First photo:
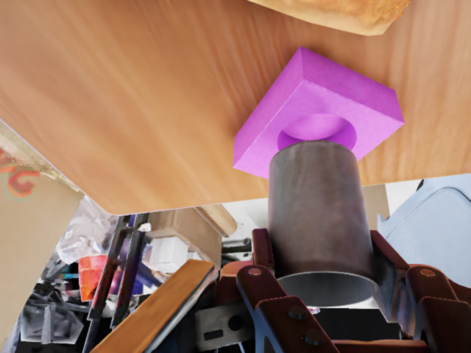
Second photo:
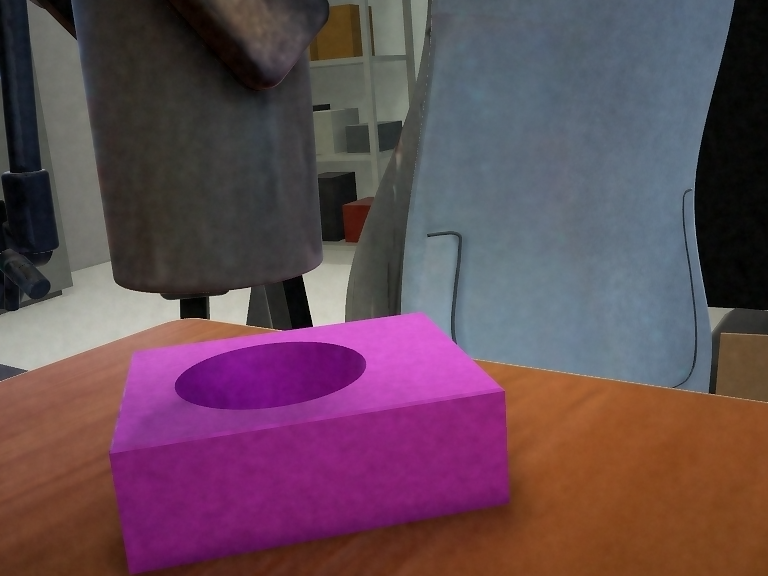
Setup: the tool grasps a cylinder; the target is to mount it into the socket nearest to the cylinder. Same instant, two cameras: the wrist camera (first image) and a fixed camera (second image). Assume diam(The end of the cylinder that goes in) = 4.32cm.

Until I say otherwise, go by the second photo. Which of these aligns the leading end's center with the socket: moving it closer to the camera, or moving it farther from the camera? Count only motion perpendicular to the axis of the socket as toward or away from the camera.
Farther
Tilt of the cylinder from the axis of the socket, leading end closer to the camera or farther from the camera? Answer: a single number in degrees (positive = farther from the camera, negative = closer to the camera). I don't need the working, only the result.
0.0
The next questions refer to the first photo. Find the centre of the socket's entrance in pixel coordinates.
(316, 141)
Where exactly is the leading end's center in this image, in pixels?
(312, 167)
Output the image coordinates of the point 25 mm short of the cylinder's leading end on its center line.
(315, 211)
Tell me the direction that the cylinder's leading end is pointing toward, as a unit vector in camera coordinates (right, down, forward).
[0.06, -0.82, 0.57]
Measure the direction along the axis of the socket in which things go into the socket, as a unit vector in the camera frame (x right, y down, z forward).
[0.05, -0.81, 0.59]
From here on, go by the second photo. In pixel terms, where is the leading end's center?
(221, 268)
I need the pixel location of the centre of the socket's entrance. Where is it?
(271, 371)
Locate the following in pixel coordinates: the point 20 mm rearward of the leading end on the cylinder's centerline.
(210, 172)
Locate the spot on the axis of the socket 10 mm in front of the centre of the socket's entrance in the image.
(267, 331)
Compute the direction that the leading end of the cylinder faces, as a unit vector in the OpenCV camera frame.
[0.06, 0.97, 0.24]
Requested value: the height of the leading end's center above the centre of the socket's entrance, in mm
28.2
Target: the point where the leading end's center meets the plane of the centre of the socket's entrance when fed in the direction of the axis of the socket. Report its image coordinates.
(237, 394)
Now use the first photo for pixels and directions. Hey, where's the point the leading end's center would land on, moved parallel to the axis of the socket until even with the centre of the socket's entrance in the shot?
(308, 126)
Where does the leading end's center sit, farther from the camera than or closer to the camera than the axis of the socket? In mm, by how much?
13.6 mm closer
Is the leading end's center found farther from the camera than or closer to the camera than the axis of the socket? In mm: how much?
13.6 mm closer
